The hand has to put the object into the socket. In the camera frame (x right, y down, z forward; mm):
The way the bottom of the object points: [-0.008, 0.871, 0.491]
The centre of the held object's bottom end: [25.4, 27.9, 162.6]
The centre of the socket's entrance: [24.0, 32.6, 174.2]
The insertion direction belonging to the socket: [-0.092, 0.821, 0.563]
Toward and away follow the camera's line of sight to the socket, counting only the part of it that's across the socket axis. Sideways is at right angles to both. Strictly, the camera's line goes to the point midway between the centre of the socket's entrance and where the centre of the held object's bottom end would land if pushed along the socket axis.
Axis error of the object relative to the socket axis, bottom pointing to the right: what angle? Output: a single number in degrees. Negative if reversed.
6

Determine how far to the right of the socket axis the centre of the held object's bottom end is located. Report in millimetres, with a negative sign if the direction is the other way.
2.4

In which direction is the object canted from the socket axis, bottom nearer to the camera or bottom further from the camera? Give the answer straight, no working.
Nearer

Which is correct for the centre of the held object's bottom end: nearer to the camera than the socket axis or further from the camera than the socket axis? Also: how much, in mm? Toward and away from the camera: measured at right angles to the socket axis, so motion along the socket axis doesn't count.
6.6 mm nearer
